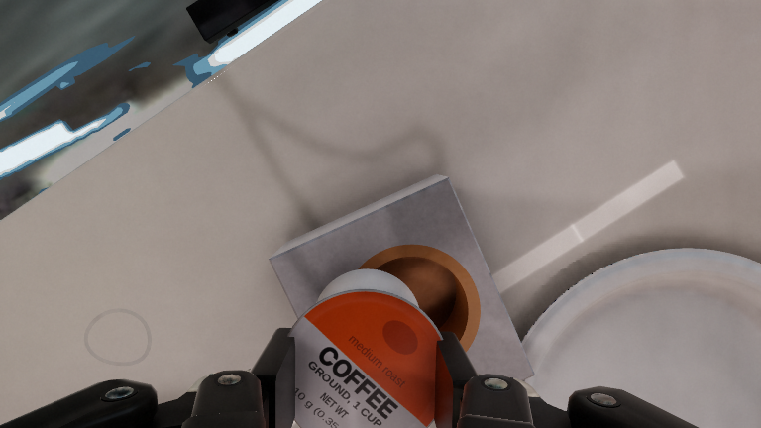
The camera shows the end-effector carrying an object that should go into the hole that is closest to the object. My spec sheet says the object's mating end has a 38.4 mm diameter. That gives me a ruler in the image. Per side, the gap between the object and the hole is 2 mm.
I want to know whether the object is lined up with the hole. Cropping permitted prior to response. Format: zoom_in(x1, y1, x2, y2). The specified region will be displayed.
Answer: zoom_in(260, 128, 560, 428)
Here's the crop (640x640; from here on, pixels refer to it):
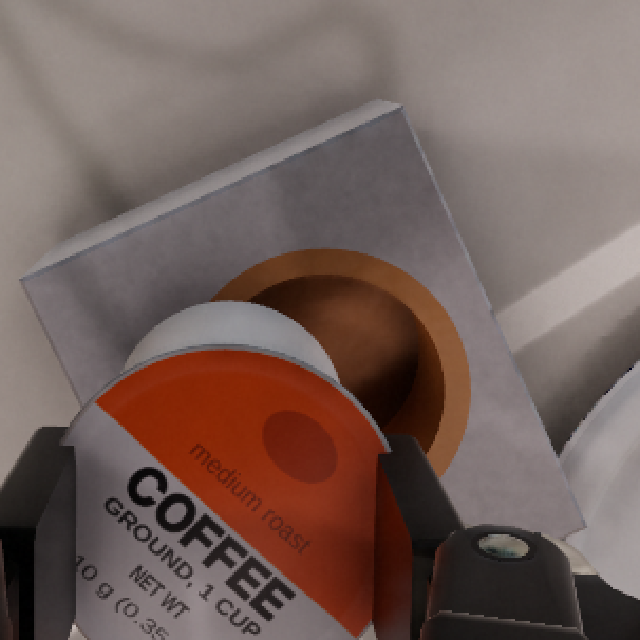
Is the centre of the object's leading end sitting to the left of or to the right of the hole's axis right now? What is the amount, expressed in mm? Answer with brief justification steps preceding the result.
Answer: Leading end at [229, 412], hole at [323, 394]
Gap along the axis ≈ 7.5 mm
Pushed straight in, it lands at [229, 398]
Its miss has a component of 93.6 px left
Scale that way ≈ 5.75 px/mm
Offset = 93.6 / 5.75 = 16.3 mm
So: 16.3 mm left
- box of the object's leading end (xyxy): [114, 300, 342, 522]
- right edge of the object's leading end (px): [343, 401]
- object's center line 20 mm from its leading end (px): [227, 454]
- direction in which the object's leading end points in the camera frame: [-0.01, -0.09, 1.00]
